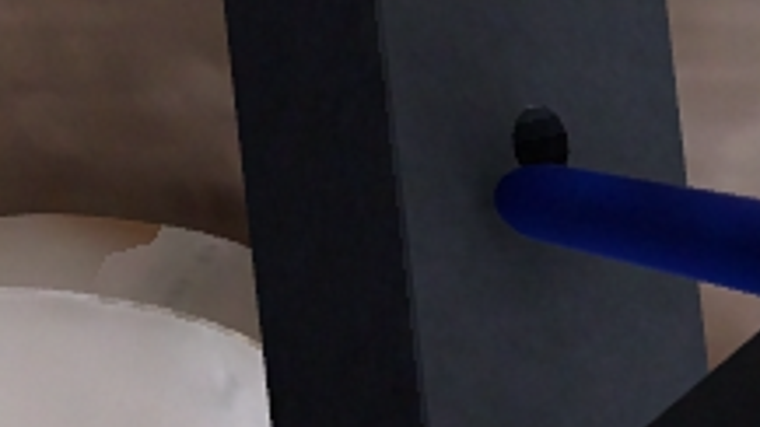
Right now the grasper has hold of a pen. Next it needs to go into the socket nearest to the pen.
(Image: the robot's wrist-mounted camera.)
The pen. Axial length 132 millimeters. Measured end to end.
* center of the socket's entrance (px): [541, 144]
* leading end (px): [518, 197]
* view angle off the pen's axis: 34 degrees
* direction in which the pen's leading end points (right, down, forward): [-0.54, -0.14, 0.83]
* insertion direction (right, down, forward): [-0.69, 0.08, 0.72]
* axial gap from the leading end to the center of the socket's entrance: 3.2 mm
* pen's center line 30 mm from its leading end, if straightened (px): [753, 160]

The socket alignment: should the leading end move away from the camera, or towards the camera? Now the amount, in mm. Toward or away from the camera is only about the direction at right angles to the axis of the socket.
away, 8.2 mm

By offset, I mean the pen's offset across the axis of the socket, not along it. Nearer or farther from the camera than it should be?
nearer

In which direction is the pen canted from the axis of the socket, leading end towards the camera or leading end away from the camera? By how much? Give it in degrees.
away, 13 degrees

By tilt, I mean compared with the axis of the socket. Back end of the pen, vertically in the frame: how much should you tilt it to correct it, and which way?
11°, up

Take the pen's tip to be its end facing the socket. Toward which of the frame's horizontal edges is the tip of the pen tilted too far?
Toward the top edge

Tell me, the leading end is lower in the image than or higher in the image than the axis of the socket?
lower

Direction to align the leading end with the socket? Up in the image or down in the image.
up
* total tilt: 17 degrees
